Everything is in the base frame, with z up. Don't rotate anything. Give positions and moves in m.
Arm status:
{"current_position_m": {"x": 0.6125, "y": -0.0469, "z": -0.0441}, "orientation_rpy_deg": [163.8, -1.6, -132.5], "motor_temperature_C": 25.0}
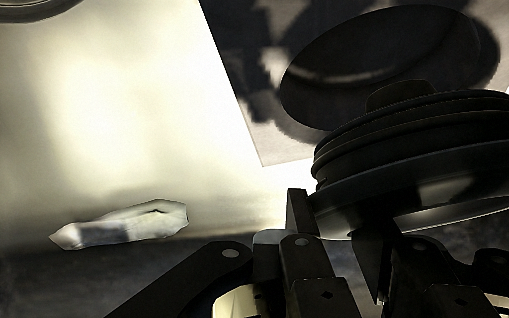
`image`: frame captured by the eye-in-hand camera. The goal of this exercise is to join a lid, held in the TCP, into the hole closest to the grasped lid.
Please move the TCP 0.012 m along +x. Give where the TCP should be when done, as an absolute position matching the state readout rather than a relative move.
{"x": 0.6245, "y": -0.0469, "z": -0.0441}
